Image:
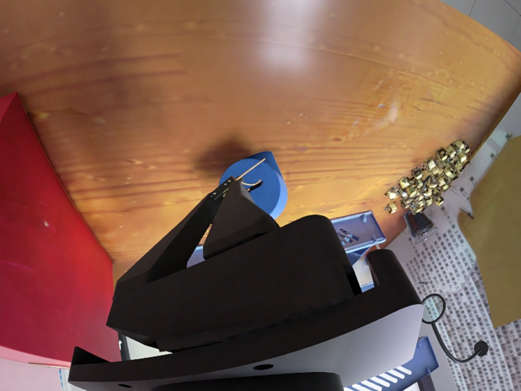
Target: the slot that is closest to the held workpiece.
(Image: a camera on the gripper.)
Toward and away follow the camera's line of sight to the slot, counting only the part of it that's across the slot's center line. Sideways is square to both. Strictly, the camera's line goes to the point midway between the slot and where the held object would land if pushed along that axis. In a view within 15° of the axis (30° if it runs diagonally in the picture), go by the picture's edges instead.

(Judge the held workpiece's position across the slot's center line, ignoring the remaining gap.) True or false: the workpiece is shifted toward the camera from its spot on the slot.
True
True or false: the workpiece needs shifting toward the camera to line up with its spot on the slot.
False
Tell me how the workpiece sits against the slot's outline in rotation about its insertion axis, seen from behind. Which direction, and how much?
Counterclockwise, 11 degrees
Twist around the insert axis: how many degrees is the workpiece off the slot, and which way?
11°, counterclockwise
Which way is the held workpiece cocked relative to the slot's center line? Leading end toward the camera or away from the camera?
away
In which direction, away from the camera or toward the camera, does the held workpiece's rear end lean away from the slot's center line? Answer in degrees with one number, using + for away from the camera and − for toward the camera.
-9
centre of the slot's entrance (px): (247, 190)
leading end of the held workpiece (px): (248, 190)
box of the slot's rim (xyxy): [234, 183, 260, 197]
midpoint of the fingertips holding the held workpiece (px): (229, 194)
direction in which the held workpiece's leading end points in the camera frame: [0.17, -0.09, 0.98]
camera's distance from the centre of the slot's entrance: 20.3 cm
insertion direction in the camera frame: [0.26, 0.11, 0.96]
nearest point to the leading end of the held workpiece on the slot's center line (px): (237, 186)
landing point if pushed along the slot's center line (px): (257, 193)
